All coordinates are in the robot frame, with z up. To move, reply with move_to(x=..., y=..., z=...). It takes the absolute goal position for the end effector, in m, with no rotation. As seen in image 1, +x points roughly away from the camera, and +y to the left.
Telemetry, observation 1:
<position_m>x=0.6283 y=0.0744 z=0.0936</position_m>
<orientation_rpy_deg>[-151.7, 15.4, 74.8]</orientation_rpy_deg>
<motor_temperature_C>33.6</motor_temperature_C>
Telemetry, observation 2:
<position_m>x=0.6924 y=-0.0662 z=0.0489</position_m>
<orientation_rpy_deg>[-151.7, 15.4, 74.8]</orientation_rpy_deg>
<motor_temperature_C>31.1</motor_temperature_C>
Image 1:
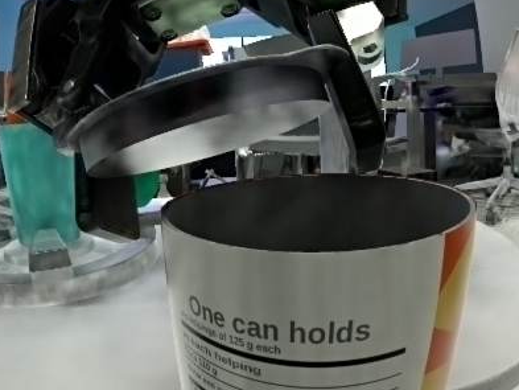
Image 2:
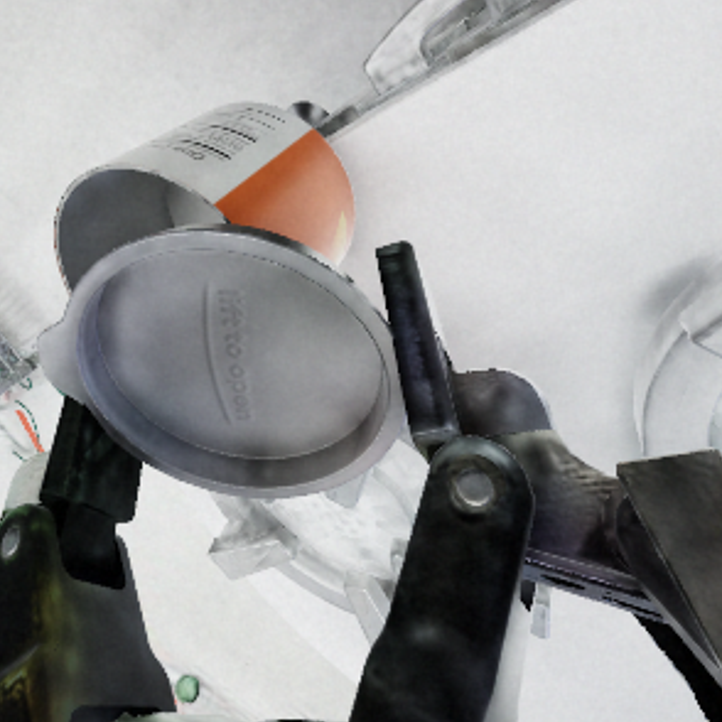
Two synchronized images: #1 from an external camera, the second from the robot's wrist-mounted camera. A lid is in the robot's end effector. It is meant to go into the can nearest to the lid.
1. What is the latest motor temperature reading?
31.1 C
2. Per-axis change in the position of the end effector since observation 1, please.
x=0.0641 y=-0.1406 z=-0.0447
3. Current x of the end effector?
0.6924
